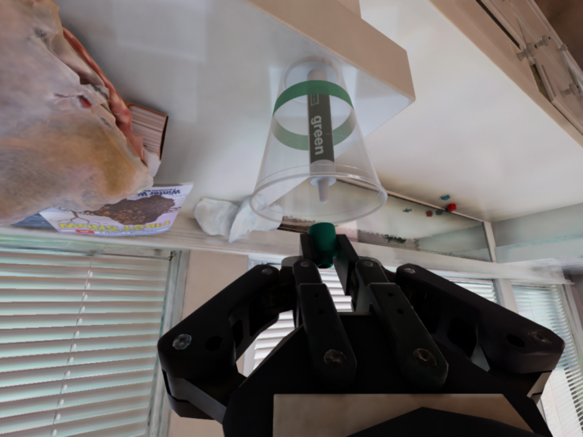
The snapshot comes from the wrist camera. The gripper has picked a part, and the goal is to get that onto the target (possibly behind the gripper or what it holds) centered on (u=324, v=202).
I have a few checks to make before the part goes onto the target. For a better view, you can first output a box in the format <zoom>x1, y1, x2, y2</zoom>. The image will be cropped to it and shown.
<zoom>270, 180, 370, 280</zoom>
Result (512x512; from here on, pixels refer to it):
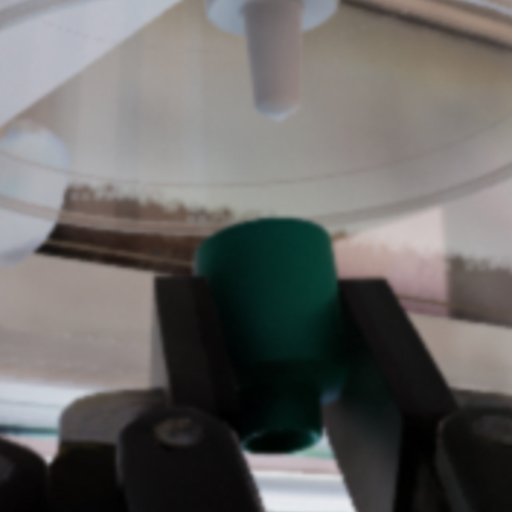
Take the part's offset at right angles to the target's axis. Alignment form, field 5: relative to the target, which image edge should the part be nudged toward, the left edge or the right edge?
Right edge
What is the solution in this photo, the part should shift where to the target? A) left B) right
B
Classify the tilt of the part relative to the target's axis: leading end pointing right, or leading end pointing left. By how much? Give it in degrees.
left, 2°
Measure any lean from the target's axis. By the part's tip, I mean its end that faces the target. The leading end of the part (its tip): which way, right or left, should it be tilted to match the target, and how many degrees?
Right, 2°
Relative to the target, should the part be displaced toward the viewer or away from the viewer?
Toward the viewer
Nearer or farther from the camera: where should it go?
nearer
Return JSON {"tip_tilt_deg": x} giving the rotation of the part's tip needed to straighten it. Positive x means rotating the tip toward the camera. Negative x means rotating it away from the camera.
{"tip_tilt_deg": 13}
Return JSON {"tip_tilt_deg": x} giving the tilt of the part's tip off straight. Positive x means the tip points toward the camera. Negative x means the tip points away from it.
{"tip_tilt_deg": -13}
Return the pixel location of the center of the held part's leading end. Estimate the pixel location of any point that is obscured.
(261, 246)
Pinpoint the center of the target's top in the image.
(278, 116)
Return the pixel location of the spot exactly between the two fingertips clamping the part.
(264, 345)
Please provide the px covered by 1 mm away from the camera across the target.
2.8
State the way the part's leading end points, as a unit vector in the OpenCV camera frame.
[-0.02, -0.86, 0.52]
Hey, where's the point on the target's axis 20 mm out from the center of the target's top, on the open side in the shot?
(286, 264)
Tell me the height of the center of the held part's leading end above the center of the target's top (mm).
15.6 mm
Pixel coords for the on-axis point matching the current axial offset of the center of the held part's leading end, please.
(284, 230)
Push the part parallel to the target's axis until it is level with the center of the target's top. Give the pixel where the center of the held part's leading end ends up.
(256, 136)
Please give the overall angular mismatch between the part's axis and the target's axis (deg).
13°
